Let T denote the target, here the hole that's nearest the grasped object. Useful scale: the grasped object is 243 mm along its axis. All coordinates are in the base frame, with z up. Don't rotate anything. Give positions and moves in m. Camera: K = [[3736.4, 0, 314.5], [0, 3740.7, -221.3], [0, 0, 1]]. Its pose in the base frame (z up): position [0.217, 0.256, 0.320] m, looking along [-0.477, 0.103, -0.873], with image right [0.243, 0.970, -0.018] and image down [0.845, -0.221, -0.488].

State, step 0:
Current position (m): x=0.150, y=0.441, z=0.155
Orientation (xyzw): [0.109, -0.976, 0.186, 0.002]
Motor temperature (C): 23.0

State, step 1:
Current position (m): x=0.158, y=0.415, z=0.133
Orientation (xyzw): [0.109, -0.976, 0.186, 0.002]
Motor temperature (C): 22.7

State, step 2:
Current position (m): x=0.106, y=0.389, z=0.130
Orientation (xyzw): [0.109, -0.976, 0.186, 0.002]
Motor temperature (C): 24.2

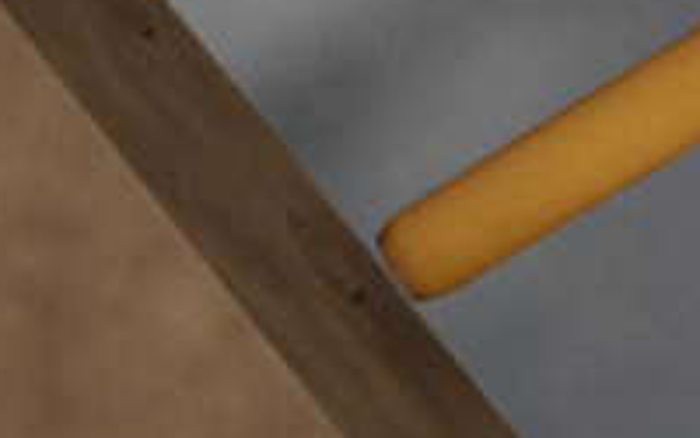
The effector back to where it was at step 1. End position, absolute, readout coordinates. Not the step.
x=0.158, y=0.415, z=0.133
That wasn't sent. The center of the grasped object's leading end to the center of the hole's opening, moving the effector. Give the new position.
x=0.104, y=0.385, z=0.130
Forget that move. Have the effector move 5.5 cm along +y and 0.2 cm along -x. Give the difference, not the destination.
x=-0.002, y=0.055, z=0.000
